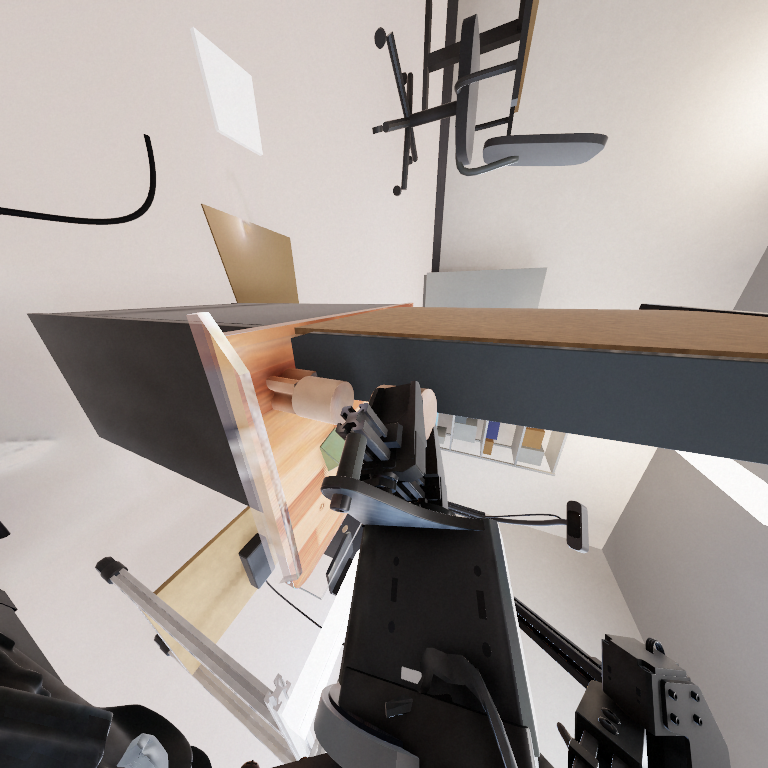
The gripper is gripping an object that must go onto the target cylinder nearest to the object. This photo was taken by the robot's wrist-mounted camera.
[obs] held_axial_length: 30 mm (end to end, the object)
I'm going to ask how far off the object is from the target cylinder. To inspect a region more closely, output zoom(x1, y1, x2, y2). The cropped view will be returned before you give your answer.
zoom(300, 330, 460, 490)
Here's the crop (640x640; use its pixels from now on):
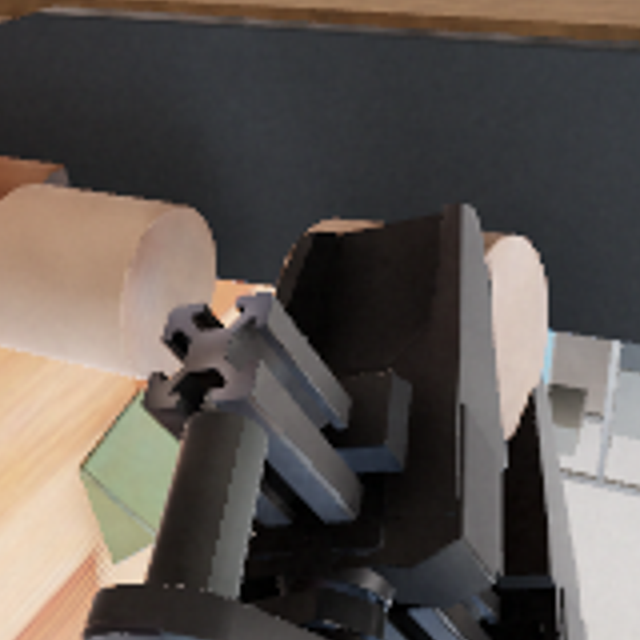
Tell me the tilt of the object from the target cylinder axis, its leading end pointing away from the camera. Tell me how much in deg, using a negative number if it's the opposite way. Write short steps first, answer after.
If it were straight, the object would be seen about 70° from end-on
It's seen about 55° from end-on
Its back end leans 70 - 55 = 15° closer to the camera, so its leading end points farther from the camera
=> 15
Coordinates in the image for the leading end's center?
(328, 311)
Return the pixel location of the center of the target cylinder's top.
(172, 293)
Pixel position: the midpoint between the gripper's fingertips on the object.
(437, 296)
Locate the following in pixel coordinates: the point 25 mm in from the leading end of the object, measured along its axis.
(474, 335)
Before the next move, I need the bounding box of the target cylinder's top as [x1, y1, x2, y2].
[120, 205, 216, 381]
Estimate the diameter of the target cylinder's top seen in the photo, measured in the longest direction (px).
179 px
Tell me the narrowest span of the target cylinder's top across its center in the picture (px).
91 px
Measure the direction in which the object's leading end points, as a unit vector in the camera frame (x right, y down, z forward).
[-0.81, -0.07, 0.58]
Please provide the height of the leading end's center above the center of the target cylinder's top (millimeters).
27.5 mm
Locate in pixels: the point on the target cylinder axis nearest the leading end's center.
(326, 322)
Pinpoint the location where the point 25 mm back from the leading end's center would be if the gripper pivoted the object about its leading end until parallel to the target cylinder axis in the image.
(488, 340)
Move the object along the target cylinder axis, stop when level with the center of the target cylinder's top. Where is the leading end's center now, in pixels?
(175, 283)
